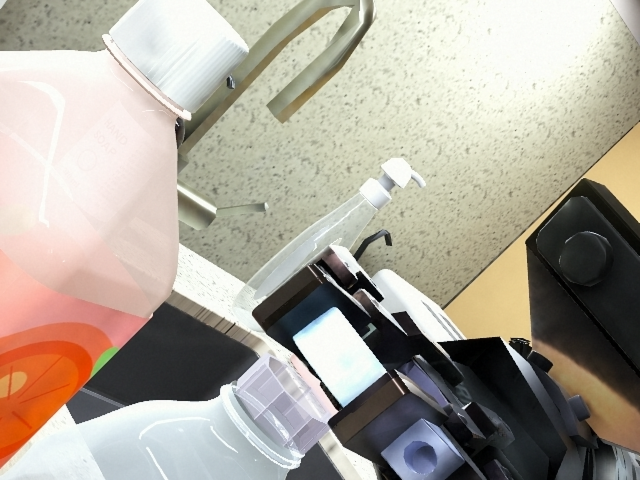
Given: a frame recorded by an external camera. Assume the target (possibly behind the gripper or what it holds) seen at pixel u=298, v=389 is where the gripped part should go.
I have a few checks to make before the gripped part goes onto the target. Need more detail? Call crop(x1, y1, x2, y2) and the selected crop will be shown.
crop(220, 300, 400, 480)
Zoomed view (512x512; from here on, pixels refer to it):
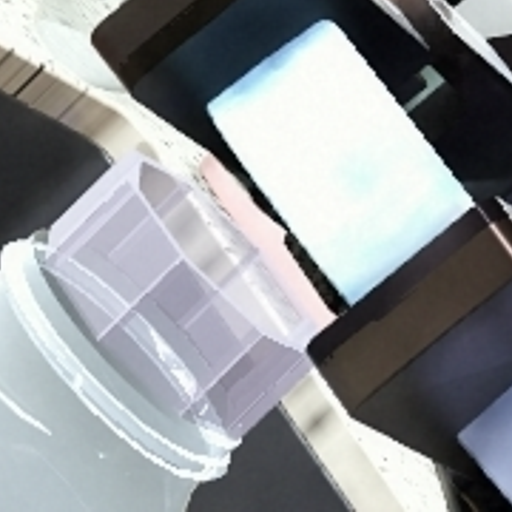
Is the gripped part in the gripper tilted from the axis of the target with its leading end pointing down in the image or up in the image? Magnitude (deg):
6° up
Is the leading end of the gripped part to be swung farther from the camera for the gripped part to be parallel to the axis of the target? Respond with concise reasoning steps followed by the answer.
If it were straight, the gripped part would be seen about 78° from end-on
It's seen about 88° from end-on
Its rear end leans 88 - 78 = 10° farther from the camera, so its leading end points closer to the camera
Final answer: yes
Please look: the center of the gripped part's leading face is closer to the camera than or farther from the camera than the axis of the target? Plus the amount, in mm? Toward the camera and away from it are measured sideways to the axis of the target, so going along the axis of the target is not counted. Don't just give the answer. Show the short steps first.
Leading end at (311, 245), target at (224, 253)
Gap along the axis ≈ 7.4 mm
Pushed straight on, it lands at (255, 299)
Its miss has a component of 9.3 px closer to the camera
Scale that way ≈ 2.43 px/mm
Offset = 9.3 / 2.43 = 3.8 mm
Final answer: 3.8 mm closer
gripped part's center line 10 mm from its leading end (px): (396, 179)
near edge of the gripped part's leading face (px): (309, 254)
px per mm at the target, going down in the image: 10.6
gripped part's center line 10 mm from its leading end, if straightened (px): (387, 172)
